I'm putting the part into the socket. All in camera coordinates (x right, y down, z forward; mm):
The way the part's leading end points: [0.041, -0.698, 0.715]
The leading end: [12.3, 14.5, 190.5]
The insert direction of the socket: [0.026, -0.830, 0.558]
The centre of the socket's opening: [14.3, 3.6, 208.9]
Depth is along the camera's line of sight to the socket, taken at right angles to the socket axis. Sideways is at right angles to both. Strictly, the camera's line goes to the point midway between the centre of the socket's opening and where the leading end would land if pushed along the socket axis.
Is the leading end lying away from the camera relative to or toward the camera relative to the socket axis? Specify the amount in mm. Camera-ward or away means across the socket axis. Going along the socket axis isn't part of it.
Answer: 9.3 mm toward
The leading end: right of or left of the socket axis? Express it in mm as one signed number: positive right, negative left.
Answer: -0.9
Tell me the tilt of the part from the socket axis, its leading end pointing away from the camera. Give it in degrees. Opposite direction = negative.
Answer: 12
